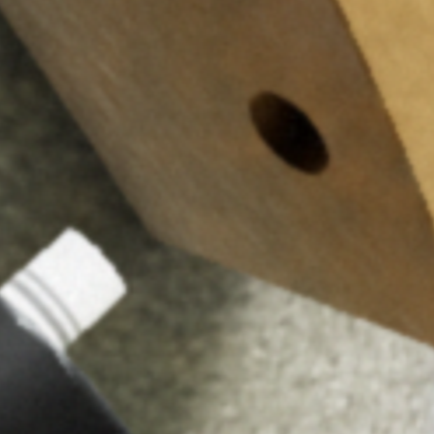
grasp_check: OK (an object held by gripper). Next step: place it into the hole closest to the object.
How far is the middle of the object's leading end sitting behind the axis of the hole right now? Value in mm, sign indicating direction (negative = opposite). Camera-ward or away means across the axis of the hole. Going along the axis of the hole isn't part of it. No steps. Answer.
5.3

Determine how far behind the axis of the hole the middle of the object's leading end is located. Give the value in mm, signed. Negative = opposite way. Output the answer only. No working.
5.3

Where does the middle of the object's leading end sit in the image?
(95, 262)

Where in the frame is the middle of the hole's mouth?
(287, 133)

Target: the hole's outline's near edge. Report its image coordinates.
(307, 116)

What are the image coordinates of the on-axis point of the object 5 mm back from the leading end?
(66, 288)

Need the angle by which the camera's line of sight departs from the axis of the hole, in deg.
61 deg

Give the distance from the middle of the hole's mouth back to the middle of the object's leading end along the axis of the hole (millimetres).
29.5 mm

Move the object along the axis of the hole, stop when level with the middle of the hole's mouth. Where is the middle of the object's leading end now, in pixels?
(249, 119)

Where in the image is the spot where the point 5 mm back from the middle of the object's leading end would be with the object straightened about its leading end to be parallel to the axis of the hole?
(66, 288)
